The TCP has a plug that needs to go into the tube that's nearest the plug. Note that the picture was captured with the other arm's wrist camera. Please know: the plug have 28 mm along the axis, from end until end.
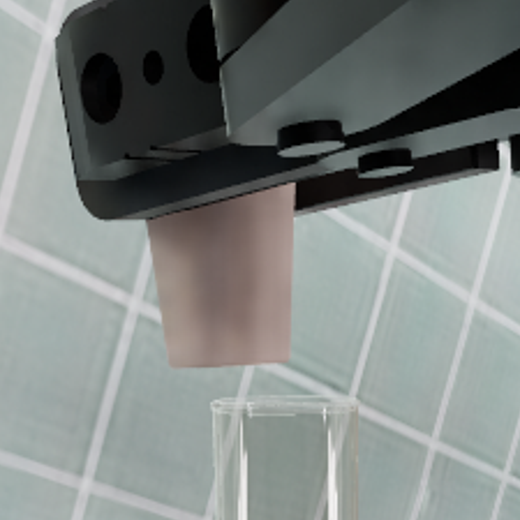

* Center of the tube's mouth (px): [285, 400]
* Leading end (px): [229, 366]
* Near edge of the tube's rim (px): [287, 403]
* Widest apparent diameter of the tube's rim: 128 px
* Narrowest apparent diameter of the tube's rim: 7 px
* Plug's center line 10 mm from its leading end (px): [224, 283]
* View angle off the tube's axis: 87.1°
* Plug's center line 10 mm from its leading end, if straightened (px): [227, 283]
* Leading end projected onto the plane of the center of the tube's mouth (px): [230, 402]
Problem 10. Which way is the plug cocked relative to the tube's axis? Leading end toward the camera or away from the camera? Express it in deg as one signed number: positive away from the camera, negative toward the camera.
-1.5
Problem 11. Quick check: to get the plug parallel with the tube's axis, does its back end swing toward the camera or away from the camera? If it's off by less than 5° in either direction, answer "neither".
neither
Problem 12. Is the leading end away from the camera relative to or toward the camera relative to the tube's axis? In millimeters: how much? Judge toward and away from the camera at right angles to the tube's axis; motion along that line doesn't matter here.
Can't tell exactly from this view: probably between 16.0 mm toward and 5.0 mm away. I'd look again from closer, or from another side.
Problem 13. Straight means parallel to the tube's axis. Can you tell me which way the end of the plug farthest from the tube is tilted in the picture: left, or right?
Left
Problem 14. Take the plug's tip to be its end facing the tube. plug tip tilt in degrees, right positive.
2.4
